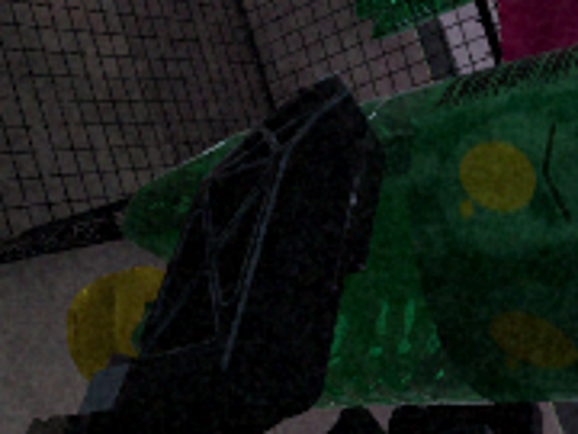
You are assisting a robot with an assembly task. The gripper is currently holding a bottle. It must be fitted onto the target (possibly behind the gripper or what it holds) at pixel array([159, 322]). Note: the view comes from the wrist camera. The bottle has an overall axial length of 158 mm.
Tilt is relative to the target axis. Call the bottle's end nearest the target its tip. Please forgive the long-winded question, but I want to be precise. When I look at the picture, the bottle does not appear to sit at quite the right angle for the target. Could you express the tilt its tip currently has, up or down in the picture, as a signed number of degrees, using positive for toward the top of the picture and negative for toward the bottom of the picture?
+7°
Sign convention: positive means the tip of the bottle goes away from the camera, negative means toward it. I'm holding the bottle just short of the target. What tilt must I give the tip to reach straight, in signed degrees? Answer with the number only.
-2
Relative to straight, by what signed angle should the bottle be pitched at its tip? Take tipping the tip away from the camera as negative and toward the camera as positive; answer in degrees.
+2°
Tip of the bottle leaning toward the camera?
No
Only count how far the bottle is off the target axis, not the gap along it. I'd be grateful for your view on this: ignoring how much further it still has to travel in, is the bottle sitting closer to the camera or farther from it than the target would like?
closer
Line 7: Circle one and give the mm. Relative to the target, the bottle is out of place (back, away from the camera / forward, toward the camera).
Forward, toward the camera, 7 mm
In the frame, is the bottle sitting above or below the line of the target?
Above
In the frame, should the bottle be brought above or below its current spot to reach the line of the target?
Below
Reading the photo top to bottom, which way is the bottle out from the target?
Toward the top
